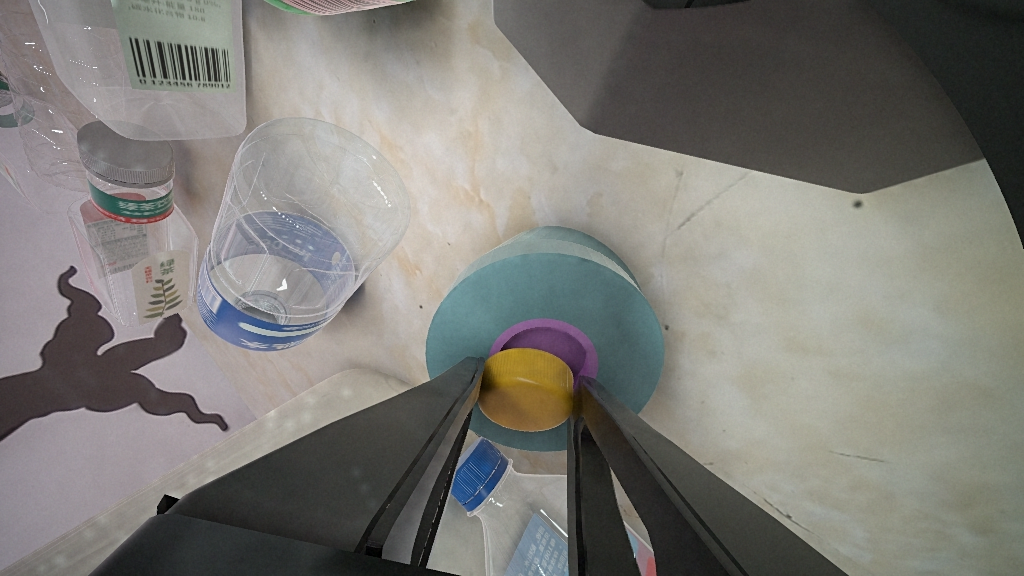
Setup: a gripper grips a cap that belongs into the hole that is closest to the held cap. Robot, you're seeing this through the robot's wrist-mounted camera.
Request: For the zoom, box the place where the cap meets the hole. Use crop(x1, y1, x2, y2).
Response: crop(410, 250, 650, 490)
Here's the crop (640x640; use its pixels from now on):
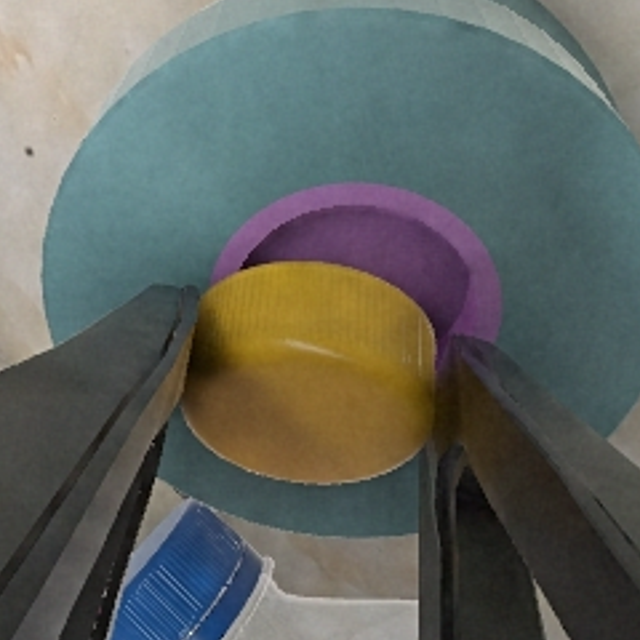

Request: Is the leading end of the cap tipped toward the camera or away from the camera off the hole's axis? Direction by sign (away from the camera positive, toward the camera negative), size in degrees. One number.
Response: -16

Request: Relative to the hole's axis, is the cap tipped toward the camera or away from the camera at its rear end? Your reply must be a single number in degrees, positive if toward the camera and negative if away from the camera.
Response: -16

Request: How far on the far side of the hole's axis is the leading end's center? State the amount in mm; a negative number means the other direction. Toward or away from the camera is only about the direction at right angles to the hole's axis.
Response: 1

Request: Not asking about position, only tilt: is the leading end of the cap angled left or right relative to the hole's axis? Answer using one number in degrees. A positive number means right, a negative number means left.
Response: 4

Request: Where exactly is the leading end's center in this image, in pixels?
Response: [311, 341]

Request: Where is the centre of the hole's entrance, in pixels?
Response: [353, 311]

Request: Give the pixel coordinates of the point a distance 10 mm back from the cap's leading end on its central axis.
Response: [305, 414]

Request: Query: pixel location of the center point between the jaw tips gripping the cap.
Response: [312, 365]

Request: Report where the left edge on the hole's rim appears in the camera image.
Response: [231, 311]

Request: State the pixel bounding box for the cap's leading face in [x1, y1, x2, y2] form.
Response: [191, 260, 435, 409]

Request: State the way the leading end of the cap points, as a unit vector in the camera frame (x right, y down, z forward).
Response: [0.10, -0.64, 0.76]

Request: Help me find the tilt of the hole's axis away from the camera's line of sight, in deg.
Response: 36

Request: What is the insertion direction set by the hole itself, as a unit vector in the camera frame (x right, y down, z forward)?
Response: [0.05, -0.40, 0.92]

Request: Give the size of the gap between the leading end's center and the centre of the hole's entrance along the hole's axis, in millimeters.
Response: 5

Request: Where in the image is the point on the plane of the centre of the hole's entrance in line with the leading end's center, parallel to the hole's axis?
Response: [311, 315]
